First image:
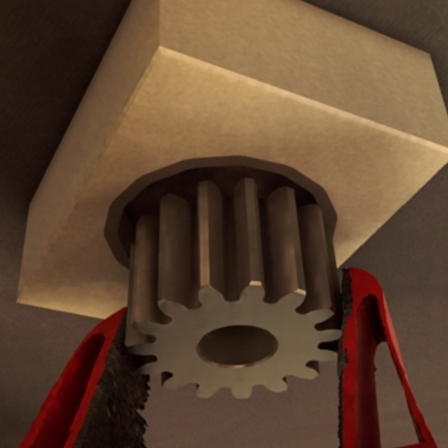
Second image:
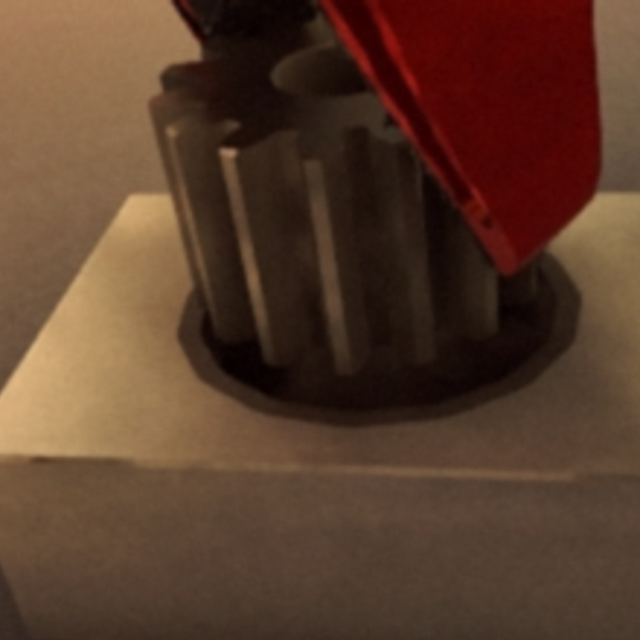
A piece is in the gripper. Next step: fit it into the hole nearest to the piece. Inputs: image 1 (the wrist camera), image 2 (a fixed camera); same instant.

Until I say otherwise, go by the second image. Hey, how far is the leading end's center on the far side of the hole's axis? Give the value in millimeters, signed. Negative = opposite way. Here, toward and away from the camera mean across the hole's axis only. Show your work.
The second image: leading end at (369, 273), hole at (378, 305)
The first image: leading end at (232, 244), hole at (222, 232)
Let g be the gap along the axis, d the offset away from the second image's camera, and s the offset to the right in the second image
s ≈ -0.8 mm
In the second image it looks 3.9 mm out along the axis: 0.86 g + 0.51 d = 3.9
In the first image it looks 2.0 mm across the axis (right is positive): 0.95 d - 0.32 s = 2.0
Solving: g = 3.4 mm, d = 1.8 mm
Final answer: 1.8

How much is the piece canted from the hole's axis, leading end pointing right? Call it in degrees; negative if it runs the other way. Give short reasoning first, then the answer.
Leading end at (369, 273)
20 mm back along its center line: (350, 114)
If it were straight, that would be at (357, 112)
The difference has a component of 8.1 px left
At about 9.03 px/mm, that's 8.1 / 9.03 = 0.9 mm
Its tail end leans asin(0.9 / 20) = 3° that way, so its leading end points right
Final answer: 3

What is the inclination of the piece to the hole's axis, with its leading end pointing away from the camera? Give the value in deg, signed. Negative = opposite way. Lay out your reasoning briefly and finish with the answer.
Leading end at (369, 273)
20 mm back along its center line: (350, 114)
If it were straight, that would be at (357, 112)
The difference has a component of 1.7 px closer to the camera
At about 3.49 px/mm, that's 1.7 / 3.49 = 0.5 mm
Its tail end leans asin(0.5 / 20) = 1° that way, so its leading end points farther from the camera
Final answer: 1
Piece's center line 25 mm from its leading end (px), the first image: (237, 346)
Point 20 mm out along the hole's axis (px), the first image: (226, 312)
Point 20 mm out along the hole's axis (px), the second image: (367, 148)
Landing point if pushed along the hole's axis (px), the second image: (371, 298)
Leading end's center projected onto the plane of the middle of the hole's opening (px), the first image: (231, 231)

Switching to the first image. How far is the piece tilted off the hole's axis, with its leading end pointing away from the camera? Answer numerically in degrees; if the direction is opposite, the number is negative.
3

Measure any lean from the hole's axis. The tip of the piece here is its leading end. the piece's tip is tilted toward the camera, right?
no
